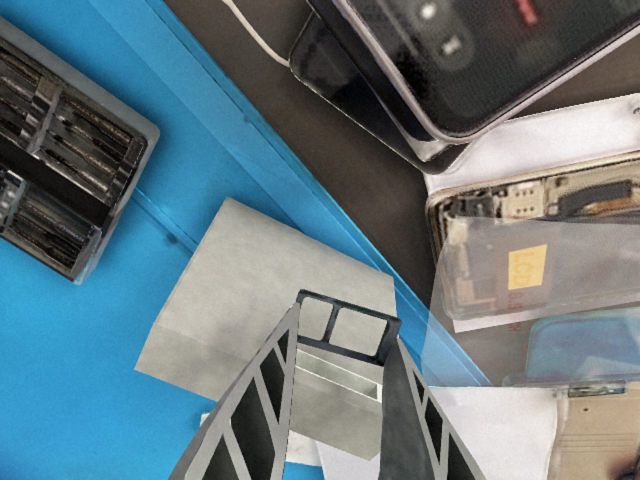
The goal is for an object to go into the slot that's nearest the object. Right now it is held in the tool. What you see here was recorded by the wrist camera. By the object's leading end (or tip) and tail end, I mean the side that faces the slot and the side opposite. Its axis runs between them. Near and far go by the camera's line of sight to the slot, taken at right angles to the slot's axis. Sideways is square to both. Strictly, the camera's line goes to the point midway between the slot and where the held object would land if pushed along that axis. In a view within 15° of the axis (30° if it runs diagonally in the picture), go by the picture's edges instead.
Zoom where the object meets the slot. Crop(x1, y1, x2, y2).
crop(150, 190, 440, 480)
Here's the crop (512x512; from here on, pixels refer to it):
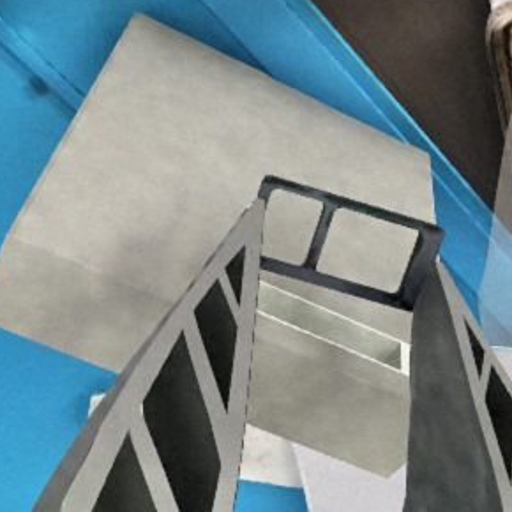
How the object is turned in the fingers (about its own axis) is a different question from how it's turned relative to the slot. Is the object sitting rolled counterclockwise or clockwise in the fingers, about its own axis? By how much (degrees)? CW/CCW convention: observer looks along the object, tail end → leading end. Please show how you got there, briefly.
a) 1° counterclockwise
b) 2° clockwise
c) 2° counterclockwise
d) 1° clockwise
Across its leading end, its midline runs from (236, 264) to (414, 311)
Square in the fingers, that would run from (236, 265) to (413, 310)
So it's rolled about 2° clockwise
Answer: b
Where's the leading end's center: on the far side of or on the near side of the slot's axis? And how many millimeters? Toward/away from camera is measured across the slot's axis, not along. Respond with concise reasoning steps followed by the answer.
Leading end at (328, 289), slot at (316, 320)
Gap along the axis ≈ 18.1 mm
Pushed straight in, it lands at (276, 353)
Its miss has a component of 51.3 px to the near side
Scale that way ≈ 4.21 px/mm
Offset = 51.3 / 4.21 = 12.2 mm
Answer: Near side, 12.2 mm
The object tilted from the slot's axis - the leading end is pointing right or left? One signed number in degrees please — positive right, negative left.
+18
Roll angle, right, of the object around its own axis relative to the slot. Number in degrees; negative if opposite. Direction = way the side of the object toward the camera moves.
+6
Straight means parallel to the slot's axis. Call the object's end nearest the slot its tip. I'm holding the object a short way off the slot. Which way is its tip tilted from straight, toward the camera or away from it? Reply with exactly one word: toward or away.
toward
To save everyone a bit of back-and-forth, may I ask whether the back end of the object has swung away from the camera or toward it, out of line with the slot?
Away
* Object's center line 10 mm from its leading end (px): (350, 229)
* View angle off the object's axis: 73°
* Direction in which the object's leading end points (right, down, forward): [-0.34, 0.94, 0.07]
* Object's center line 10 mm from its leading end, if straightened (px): (360, 249)
